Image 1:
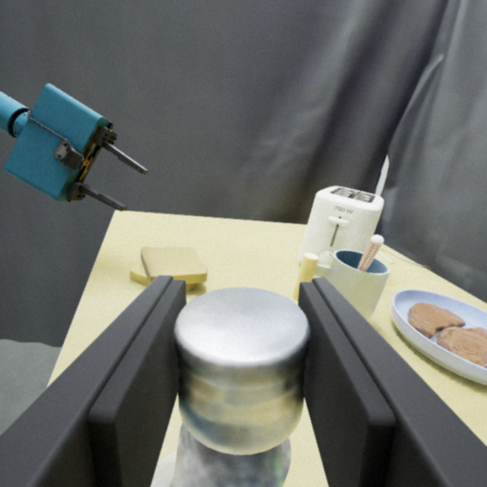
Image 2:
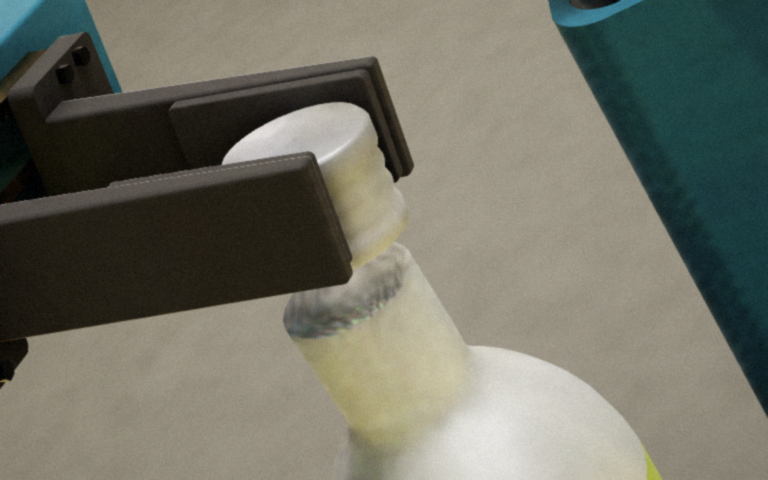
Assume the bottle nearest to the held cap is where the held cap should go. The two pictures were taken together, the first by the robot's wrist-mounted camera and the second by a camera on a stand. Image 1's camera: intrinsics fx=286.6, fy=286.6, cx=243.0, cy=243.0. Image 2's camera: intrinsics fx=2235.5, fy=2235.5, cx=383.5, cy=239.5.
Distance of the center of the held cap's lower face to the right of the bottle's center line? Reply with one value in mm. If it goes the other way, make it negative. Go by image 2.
3
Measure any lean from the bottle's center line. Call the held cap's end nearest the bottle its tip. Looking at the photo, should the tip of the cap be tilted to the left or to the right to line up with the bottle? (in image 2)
To the right.
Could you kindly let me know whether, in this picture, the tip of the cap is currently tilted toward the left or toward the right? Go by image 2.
The tip is tilted toward the left.
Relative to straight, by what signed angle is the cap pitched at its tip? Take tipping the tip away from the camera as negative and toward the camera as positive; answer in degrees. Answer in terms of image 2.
+5°
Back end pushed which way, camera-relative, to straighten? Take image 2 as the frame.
Toward the camera.
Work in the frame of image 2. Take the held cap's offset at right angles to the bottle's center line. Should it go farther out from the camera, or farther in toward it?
Farther out from the camera, 1 mm.
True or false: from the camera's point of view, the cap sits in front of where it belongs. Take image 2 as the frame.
True
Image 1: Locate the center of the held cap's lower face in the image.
[240, 397]
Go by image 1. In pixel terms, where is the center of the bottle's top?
[235, 438]
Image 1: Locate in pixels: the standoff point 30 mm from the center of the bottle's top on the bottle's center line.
[259, 339]
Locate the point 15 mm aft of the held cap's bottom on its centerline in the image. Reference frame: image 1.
[241, 344]
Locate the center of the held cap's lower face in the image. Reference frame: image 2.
[337, 245]
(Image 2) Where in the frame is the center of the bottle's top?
[347, 290]
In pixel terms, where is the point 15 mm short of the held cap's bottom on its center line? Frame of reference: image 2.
[306, 175]
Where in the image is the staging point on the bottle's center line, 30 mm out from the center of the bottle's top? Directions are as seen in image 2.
[268, 167]
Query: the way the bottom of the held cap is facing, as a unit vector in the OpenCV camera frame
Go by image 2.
[0.36, 0.84, 0.40]
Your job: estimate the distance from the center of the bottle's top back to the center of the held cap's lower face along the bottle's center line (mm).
10
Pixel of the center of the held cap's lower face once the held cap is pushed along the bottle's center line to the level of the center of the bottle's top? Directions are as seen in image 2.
[362, 284]
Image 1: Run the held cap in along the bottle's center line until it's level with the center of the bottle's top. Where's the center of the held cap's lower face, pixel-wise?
[234, 425]
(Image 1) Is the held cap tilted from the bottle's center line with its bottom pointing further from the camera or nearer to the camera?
Nearer
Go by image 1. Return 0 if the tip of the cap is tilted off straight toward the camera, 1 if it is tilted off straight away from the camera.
0
